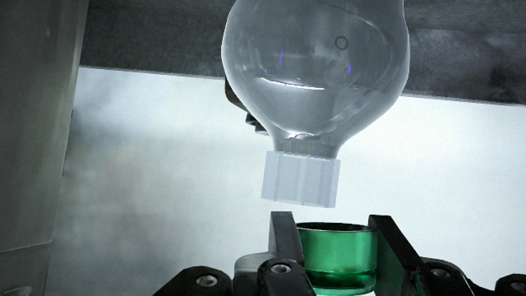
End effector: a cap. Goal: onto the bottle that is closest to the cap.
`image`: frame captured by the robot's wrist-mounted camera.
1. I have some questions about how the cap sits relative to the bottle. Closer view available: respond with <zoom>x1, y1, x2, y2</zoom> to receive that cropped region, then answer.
<zoom>200, 46, 450, 296</zoom>
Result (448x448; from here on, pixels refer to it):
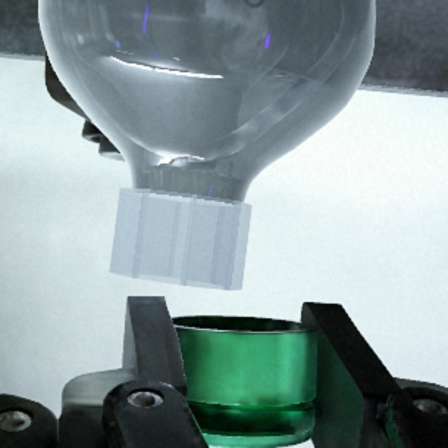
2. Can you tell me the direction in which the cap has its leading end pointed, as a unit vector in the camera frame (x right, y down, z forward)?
[0.03, -1.00, 0.06]
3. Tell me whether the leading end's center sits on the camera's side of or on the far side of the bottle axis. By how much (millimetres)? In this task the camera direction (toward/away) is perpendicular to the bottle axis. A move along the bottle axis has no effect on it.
Hard to tell from this view: somewhere between 14.0 mm to the camera's side and 5.0 mm to the far side. I'd look again from closer, or from another side.
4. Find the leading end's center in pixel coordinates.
(236, 322)
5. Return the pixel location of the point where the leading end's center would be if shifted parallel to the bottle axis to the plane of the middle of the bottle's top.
(240, 289)
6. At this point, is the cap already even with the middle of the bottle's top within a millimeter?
No
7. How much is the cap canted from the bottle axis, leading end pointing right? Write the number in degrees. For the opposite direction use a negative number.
-6
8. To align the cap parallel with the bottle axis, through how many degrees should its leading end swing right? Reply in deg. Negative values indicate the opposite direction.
6
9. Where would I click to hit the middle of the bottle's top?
(175, 281)
